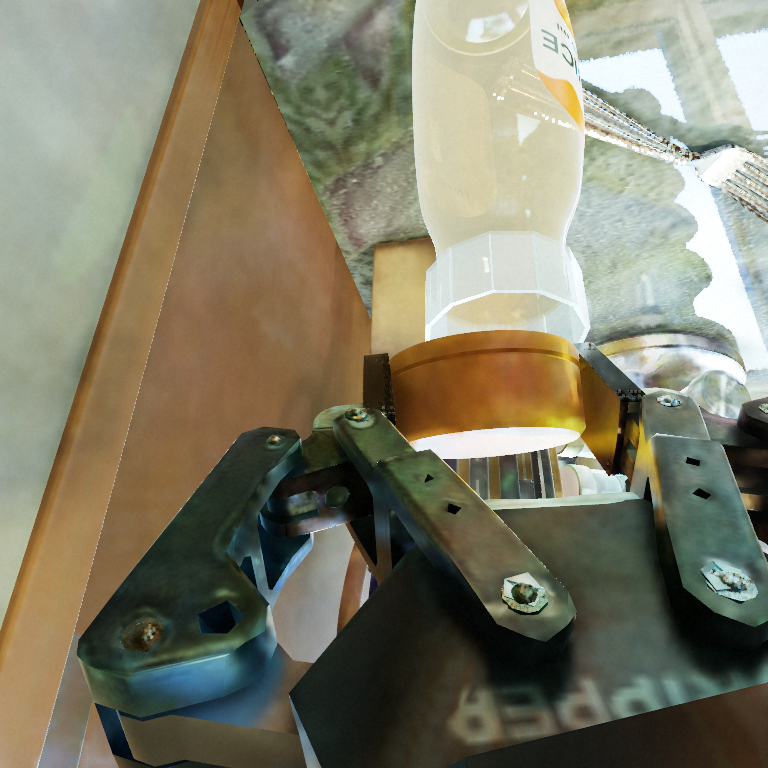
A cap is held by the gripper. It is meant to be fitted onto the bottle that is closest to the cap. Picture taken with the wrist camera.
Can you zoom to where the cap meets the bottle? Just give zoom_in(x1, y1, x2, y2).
zoom_in(350, 200, 710, 560)
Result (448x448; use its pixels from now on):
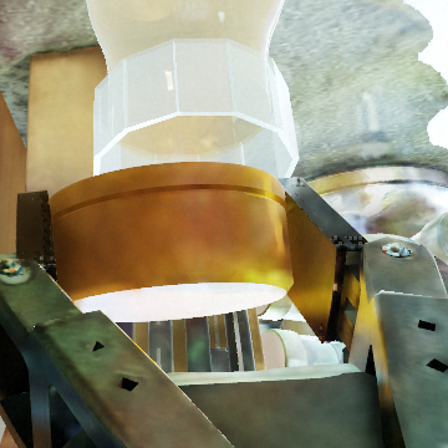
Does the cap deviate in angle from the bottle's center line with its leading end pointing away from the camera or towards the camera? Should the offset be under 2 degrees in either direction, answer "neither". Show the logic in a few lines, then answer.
If it were straight, the cap would be seen about 60° from end-on
It's seen about 73° from end-on
Its tail end leans 73 - 60 = 13° away from the camera, so its leading end points towards the camera
Final answer: towards
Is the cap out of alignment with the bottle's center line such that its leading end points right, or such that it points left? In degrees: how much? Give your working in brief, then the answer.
Leading end at (159, 202)
20 mm back along its center line: (168, 288)
If it were straight, that would be at (164, 282)
The difference has a component of 3.2 px right
At about 4.65 px/mm, that's 3.2 / 4.65 = 0.7 mm
Its tail end leans asin(0.7 / 20) = 2° that way, so its leading end points left
Final answer: 2 degrees left
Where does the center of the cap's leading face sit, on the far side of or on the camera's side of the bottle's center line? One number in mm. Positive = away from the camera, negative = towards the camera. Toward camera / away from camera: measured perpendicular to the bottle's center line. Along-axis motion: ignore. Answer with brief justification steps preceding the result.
Leading end at (159, 202), bottle at (192, 173)
Gap along the axis ≈ 9.7 mm
Pushed straight on, it lands at (157, 167)
Its miss has a component of 8.7 px towards the camera
Scale that way ≈ 2.3 px/mm
Offset = 8.7 / 2.3 = 3.8 mm
Final answer: -3.8
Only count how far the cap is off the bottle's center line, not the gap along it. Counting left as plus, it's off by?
7.8 mm
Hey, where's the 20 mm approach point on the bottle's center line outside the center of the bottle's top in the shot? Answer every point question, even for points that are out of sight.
(198, 248)
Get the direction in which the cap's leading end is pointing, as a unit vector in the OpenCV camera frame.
[-0.05, -0.96, 0.28]
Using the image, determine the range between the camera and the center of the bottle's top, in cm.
17.2 cm
